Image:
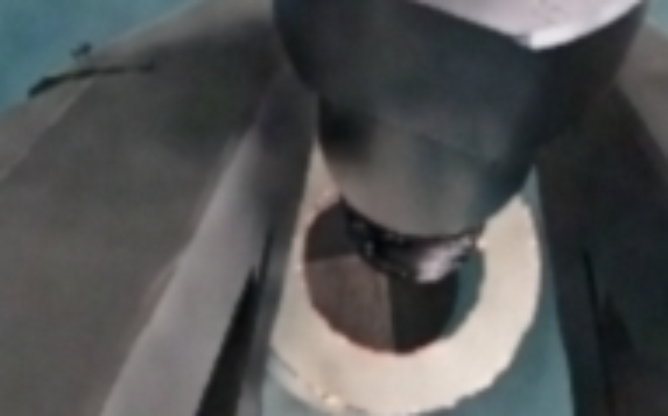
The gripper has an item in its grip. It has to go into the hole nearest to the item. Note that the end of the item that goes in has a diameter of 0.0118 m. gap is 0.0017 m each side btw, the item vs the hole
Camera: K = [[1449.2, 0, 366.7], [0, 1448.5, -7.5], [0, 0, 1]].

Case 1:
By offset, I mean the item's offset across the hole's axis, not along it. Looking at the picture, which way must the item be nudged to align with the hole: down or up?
Down
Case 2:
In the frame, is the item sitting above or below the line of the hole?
Above
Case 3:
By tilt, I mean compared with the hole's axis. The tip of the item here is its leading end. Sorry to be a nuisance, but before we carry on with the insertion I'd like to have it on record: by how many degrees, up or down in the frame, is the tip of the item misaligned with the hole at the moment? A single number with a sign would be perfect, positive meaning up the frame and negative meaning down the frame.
-6.7°
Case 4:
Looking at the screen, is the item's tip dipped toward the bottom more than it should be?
Yes
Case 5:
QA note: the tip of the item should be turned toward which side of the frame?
Left
